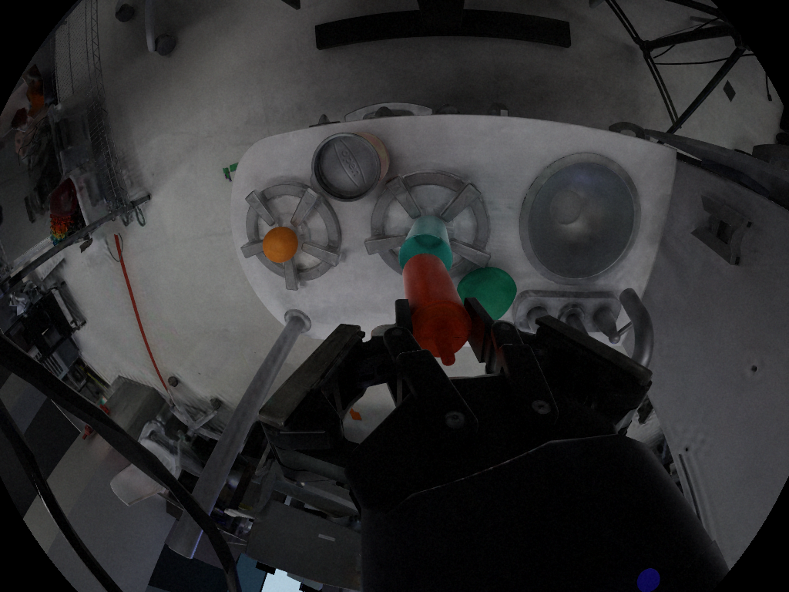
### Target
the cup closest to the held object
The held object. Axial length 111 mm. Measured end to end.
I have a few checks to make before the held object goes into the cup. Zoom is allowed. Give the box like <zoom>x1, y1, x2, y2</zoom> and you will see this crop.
<zoom>330, 190, 550, 410</zoom>
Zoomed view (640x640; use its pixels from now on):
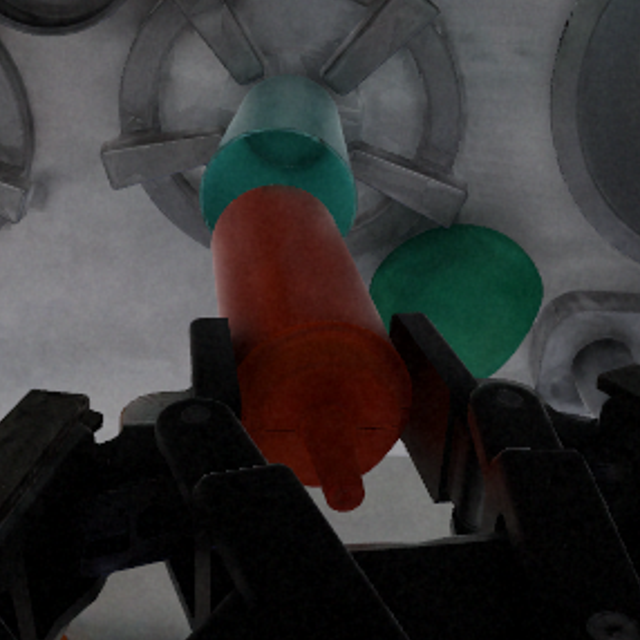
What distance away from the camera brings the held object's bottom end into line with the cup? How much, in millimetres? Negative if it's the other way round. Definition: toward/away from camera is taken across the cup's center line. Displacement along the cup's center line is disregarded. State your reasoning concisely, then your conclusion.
Leading end at [274, 244], cup at [277, 201]
Gap along the axis ≈ 30.9 mm
Pushed straight in, it lands at [281, 194]
Its miss has a component of 6.9 px nearer to the camera
Scale that way ≈ 2.94 px/mm
Offset = 6.9 / 2.94 = 2.3 mm
=> 2.3
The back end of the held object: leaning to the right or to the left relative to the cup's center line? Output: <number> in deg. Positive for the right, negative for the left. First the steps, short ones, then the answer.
Leading end at [274, 244]
50 mm back along its center line: [297, 325]
If it were straight, that would be at [260, 353]
The difference has a component of 33.2 px to the right
At about 4.5 px/mm, that's 33.2 / 4.5 = 7.4 mm
Its back end leans asin(7.4 / 50) = 9° that way, so its leading end points to the left
=> 9
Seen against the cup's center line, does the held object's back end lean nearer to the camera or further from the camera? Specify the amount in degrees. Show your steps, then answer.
Leading end at [274, 244]
50 mm back along its center line: [297, 325]
If it were straight, that would be at [260, 353]
The difference has a component of 30.0 px nearer to the camera
At about 3.67 px/mm, that's 30.0 / 3.67 = 8.2 mm
Its back end leans asin(8.2 / 50) = 9° that way, so its leading end points further from the camera
=> nearer, 9 degrees
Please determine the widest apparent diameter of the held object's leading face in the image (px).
127 px
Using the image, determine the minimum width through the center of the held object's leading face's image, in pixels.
118 px
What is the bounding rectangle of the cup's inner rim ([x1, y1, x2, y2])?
[203, 130, 353, 266]
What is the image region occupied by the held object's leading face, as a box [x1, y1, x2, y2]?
[211, 183, 337, 302]
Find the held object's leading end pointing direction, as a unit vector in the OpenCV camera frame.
[-0.01, -0.42, 0.91]
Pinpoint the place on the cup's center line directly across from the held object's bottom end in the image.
[271, 251]
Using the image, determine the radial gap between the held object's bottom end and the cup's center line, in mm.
2.5 mm
